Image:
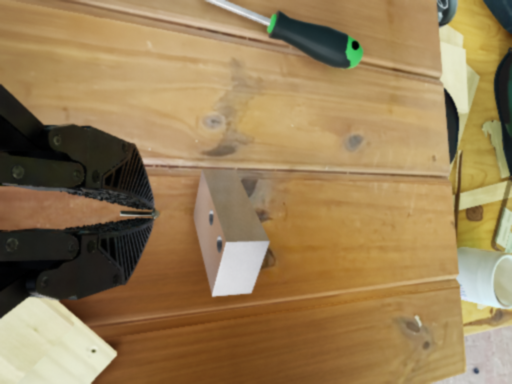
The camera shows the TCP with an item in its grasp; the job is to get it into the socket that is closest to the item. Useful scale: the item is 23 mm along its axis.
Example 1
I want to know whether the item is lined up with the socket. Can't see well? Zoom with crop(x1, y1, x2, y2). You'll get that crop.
crop(90, 130, 260, 300)
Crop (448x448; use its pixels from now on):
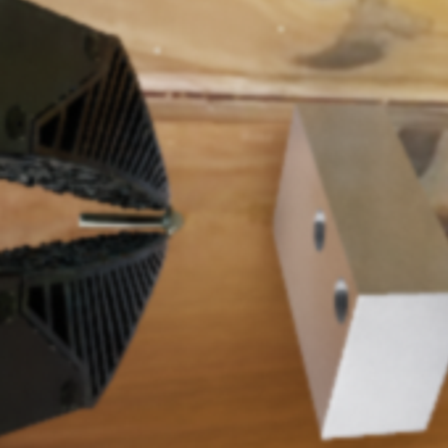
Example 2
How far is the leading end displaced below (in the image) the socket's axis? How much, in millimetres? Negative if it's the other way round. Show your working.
Leading end at (184, 221), socket at (319, 230)
Gap along the axis ≈ 33.7 mm
Pushed straight in, it lands at (323, 223)
Its miss has a component of 7.2 px toward the top of the picture
Scale that way ≈ 3.98 px/mm
Offset = 7.2 / 3.98 = 1.8 mm
Answer: -1.8
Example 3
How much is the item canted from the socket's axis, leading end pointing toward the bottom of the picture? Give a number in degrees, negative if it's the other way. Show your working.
Leading end at (184, 221)
20 mm back along its center line: (92, 220)
If it were straight, that would be at (92, 220)
The difference has a component of 0.2 px toward the bottom of the picture
At about 4.42 px/mm, that's 0.2 / 4.42 = 0.0 mm
Its tail end leans asin(0.0 / 20) = 0° that way
Answer: 0
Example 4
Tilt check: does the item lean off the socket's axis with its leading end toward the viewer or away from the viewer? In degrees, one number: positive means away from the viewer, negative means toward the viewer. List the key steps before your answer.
If it were straight, the item would be seen about 84° from end-on
It's seen about 85° from end-on
Its tail end leans 85 - 84 = 1° away from the viewer, so its leading end points toward the viewer
Answer: -1
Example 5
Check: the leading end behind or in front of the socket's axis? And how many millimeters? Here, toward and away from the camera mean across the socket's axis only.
Hard to tell from this view: somewhere between 6.0 mm in front and 5.0 mm behind. A closer look or another angle would help.
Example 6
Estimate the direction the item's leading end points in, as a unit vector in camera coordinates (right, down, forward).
[0.93, 0.04, 0.36]
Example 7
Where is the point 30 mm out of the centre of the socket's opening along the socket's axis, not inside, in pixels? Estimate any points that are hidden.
(197, 229)
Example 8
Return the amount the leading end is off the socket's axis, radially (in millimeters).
3.8 mm
